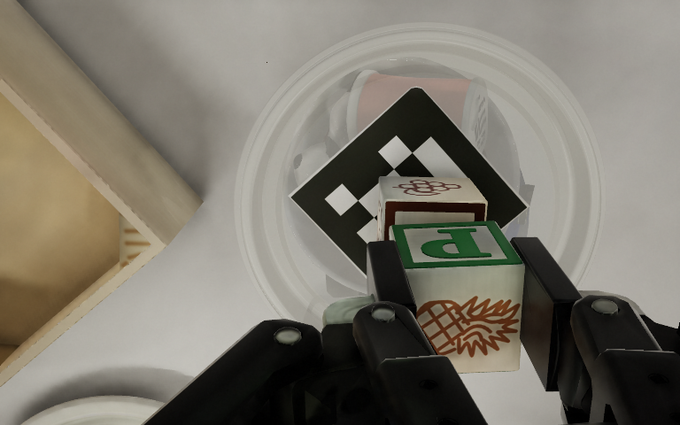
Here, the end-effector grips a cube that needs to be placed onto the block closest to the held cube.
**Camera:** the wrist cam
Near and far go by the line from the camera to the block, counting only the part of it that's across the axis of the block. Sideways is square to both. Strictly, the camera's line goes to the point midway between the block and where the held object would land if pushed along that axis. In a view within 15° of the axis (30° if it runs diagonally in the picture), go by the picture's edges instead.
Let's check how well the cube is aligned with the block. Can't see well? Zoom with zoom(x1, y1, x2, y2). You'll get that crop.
zoom(340, 130, 570, 360)
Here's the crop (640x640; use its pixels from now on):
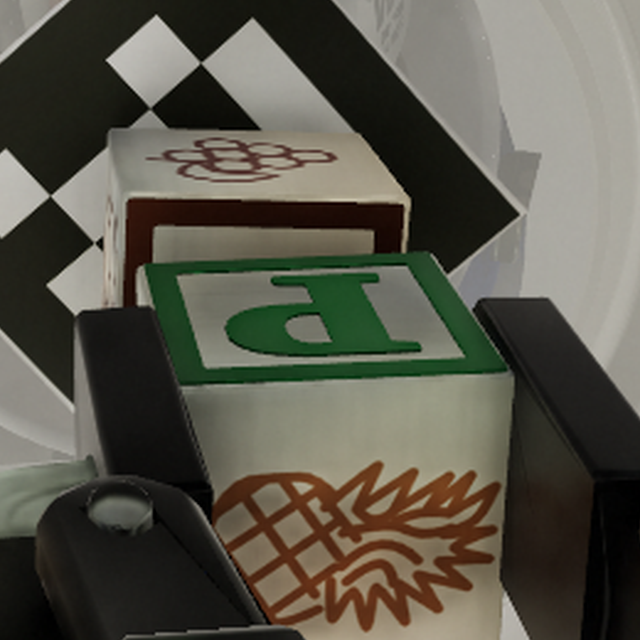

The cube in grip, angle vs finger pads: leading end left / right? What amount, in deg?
0°

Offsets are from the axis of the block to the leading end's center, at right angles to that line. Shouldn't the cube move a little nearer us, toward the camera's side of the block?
Yes

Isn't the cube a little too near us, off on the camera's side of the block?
No

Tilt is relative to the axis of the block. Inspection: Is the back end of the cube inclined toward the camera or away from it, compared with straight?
The back end is inclined 4° away from the camera.

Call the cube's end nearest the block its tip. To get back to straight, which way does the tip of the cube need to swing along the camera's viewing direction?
Away from the camera

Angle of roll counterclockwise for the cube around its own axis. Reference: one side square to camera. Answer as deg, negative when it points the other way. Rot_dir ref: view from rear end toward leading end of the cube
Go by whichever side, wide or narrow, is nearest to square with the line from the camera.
-20

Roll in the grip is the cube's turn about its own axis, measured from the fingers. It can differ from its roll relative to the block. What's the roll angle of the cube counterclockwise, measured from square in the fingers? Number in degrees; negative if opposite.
1

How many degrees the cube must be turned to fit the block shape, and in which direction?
3° clockwise

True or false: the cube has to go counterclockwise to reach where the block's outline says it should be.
False.

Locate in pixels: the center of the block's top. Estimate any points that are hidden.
[258, 332]

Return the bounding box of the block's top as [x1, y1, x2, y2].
[108, 190, 414, 469]

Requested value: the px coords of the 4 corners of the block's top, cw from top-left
[119, 190], [414, 196], [391, 469], [108, 462]

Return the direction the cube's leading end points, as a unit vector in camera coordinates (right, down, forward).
[-0.02, -0.34, 0.94]

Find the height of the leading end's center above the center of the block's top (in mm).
4.7

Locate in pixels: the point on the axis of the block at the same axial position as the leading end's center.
[263, 348]

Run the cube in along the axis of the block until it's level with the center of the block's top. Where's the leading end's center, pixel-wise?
[276, 374]

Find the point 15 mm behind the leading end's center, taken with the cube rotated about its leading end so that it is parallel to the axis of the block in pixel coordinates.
[304, 448]

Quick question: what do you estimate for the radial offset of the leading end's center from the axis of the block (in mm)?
5.0
